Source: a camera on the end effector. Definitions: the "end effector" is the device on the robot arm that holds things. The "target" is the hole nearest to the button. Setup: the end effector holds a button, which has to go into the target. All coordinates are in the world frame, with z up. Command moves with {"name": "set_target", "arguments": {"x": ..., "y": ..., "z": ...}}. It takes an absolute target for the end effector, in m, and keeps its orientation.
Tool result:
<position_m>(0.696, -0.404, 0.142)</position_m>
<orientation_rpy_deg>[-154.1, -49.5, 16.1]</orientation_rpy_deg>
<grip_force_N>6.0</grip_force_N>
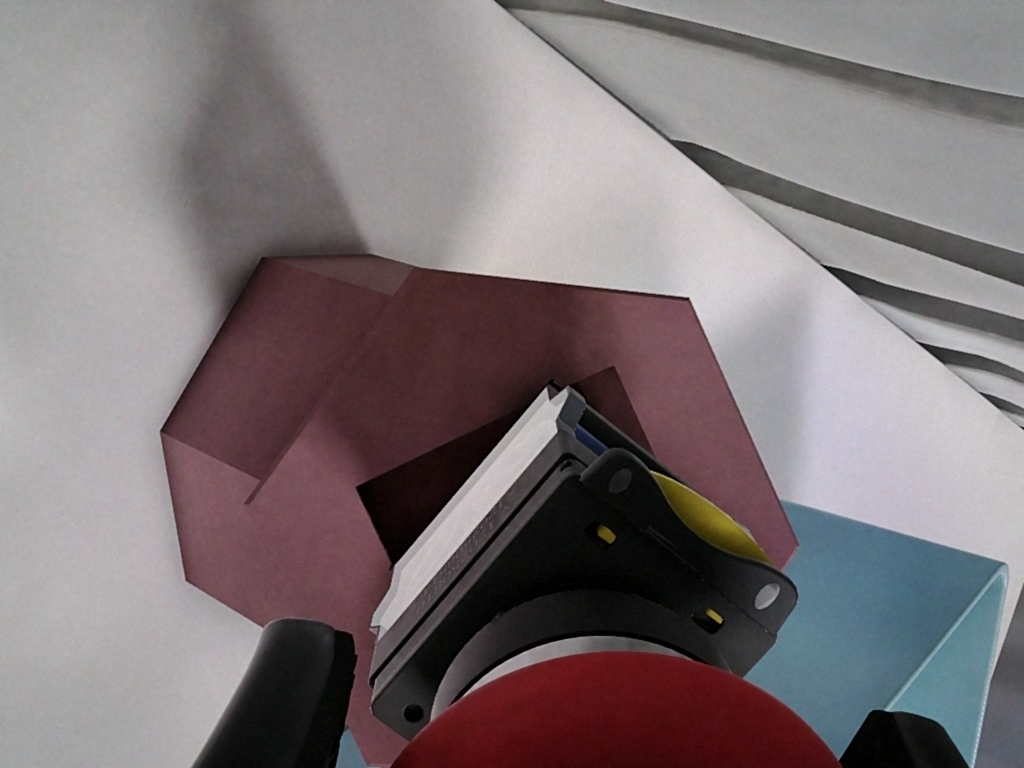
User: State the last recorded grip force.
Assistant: 6.0 N
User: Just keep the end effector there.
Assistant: {"name": "set_target", "arguments": {"x": 0.696, "y": -0.404, "z": 0.142}}
